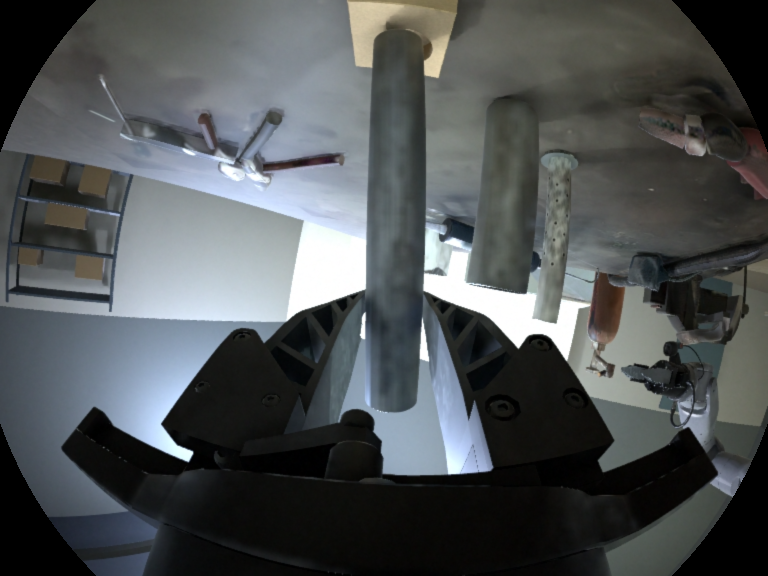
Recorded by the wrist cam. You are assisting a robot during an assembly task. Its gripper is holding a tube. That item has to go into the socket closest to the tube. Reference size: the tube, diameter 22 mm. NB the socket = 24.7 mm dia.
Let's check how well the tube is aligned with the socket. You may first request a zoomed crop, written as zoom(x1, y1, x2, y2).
zoom(260, 0, 550, 290)
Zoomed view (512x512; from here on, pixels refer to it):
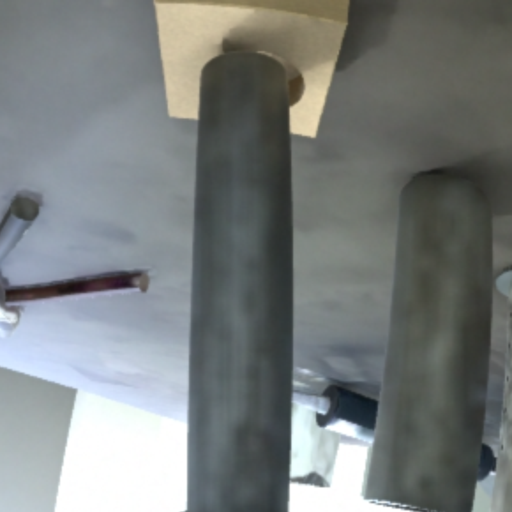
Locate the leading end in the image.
[244, 77]
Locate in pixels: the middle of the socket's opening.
[259, 83]
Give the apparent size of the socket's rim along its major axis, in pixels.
92
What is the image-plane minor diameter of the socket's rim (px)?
60
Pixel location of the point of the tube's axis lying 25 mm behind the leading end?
[243, 150]
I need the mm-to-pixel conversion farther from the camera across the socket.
2.4
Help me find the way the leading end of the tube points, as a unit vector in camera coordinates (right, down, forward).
[0.02, -0.99, -0.14]
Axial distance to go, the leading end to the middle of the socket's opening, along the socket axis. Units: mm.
6.1 mm
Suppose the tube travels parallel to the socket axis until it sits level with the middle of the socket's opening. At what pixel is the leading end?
[247, 63]
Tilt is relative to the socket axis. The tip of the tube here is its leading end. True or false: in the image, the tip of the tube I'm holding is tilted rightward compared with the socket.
False
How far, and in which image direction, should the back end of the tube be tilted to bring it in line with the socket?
9.6° to the left
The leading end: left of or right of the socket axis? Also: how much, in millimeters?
4.1 mm left
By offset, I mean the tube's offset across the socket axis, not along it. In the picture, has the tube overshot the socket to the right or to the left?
It has overshot to the left.
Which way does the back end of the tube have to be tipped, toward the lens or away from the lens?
Toward the lens
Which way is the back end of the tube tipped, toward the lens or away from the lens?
Away from the lens
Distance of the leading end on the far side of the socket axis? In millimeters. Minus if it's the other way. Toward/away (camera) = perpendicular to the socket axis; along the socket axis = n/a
-6.7
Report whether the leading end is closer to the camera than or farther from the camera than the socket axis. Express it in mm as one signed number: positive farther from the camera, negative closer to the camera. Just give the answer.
-6.7
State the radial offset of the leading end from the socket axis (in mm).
7.9
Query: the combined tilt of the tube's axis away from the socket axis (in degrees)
10.9
